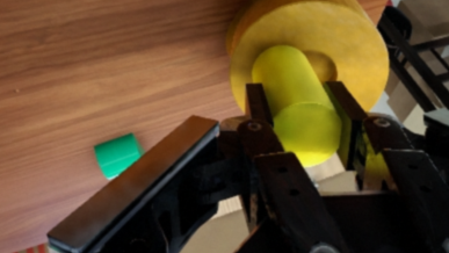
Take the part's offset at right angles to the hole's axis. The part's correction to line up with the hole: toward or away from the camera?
Away
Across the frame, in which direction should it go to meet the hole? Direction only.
right
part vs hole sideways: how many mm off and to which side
13.2 mm, left
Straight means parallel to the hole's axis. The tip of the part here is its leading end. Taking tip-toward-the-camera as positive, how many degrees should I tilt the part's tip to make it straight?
3 degrees
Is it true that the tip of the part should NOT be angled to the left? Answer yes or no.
yes
